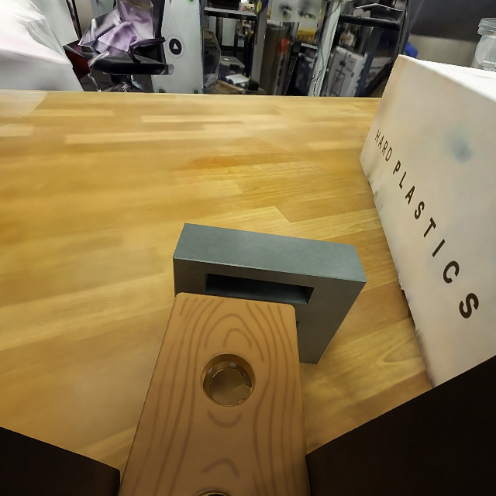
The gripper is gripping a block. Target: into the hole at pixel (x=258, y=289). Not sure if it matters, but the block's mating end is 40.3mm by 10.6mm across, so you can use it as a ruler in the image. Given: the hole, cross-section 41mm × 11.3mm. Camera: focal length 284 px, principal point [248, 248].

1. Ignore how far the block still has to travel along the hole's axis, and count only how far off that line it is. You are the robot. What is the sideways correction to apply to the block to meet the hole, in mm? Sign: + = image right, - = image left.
+8.2 mm

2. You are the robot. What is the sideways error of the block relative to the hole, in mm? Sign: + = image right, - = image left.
-8.2 mm

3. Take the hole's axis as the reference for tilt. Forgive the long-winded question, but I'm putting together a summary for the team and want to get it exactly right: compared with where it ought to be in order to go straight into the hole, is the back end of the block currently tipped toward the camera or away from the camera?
Away

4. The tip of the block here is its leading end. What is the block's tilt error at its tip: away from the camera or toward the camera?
The tip is off by 3° toward the camera.

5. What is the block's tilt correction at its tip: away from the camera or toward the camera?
The tip needs 3° away from the camera.

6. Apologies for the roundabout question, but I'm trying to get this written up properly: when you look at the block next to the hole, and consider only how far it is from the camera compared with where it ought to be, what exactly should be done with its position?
Move it farther from the camera

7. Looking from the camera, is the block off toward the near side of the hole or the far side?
Near side

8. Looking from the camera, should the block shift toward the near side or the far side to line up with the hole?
Far side

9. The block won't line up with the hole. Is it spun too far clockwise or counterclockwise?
It's spun 3° too far counterclockwise.

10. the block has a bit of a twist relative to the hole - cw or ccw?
ccw
